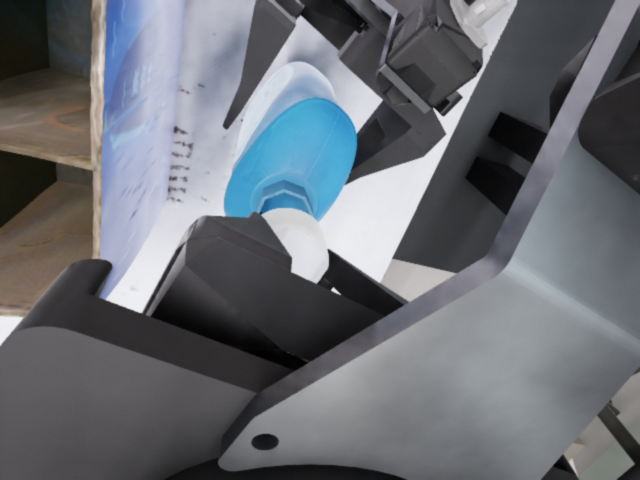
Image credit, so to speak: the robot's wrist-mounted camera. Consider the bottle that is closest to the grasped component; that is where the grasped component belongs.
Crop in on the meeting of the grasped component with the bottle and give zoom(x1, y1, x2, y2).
zoom(240, 170, 370, 300)
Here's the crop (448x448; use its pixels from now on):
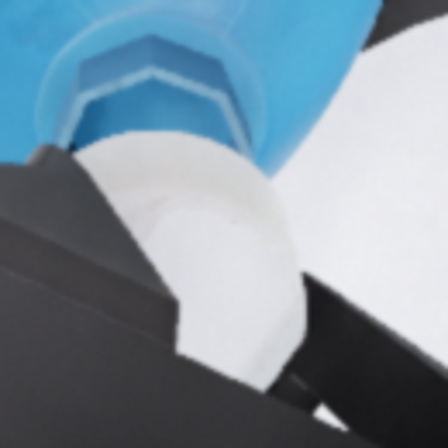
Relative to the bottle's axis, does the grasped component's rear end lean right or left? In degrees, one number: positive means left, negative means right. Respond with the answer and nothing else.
1
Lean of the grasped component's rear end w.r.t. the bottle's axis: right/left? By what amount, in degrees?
Left, 1°
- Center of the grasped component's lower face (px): (156, 252)
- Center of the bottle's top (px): (153, 160)
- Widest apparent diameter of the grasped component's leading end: 273 px
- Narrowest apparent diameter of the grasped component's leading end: 233 px
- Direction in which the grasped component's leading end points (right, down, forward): [-0.09, -0.50, 0.86]
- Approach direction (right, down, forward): [-0.10, -0.51, 0.85]
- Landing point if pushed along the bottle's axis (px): (152, 157)
